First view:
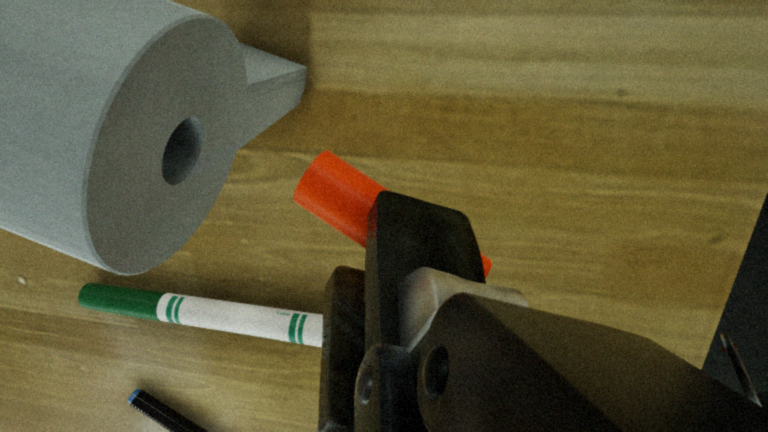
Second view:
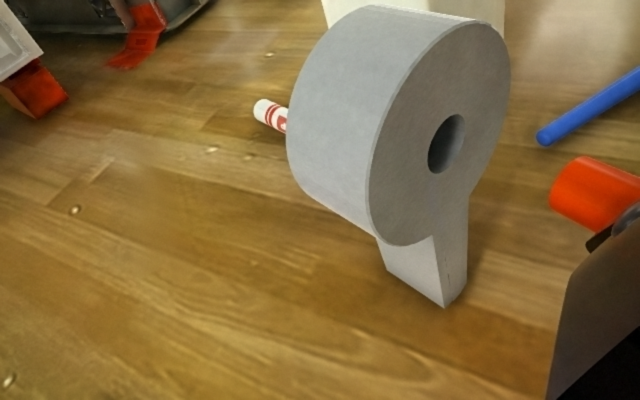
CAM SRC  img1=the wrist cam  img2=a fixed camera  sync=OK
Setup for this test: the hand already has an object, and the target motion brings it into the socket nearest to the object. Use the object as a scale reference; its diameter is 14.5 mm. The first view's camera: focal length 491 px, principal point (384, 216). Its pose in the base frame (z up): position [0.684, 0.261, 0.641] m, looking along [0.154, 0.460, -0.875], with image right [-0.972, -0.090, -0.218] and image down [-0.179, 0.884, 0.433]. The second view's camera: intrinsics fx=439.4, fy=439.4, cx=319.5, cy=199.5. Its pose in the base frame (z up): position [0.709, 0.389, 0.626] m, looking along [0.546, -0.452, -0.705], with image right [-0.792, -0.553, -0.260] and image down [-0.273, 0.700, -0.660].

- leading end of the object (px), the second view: (569, 184)
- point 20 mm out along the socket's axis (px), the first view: (260, 180)
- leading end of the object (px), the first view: (310, 175)
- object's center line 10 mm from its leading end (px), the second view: (611, 203)
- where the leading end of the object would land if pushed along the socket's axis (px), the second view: (457, 141)
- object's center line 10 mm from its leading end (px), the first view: (346, 198)
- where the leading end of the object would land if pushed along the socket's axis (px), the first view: (191, 130)
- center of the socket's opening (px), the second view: (447, 144)
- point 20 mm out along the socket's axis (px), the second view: (516, 171)
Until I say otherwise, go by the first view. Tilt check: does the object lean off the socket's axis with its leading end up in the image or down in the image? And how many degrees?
up, 13°
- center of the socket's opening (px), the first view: (183, 151)
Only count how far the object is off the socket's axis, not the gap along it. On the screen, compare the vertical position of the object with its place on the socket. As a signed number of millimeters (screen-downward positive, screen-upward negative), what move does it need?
+5 mm
